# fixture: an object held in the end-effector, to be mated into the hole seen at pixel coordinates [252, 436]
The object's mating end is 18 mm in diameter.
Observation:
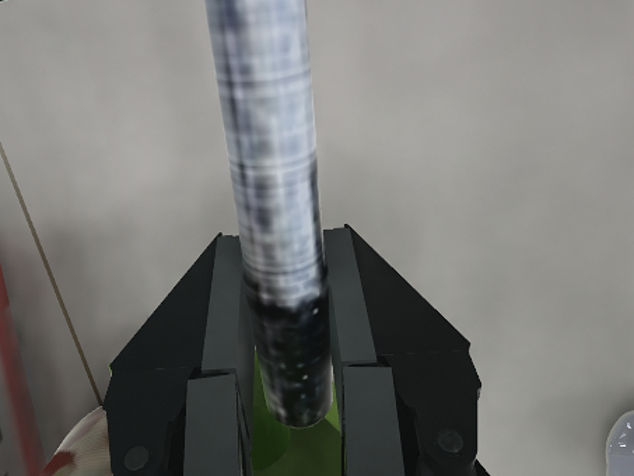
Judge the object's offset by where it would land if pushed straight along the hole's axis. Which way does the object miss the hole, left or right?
right

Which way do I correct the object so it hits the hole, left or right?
left

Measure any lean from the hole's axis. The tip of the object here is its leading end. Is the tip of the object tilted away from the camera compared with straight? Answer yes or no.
no

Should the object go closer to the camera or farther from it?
Closer

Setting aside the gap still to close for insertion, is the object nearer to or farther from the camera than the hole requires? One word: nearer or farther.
farther

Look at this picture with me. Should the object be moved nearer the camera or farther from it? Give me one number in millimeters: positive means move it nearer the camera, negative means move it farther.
+4.0 mm
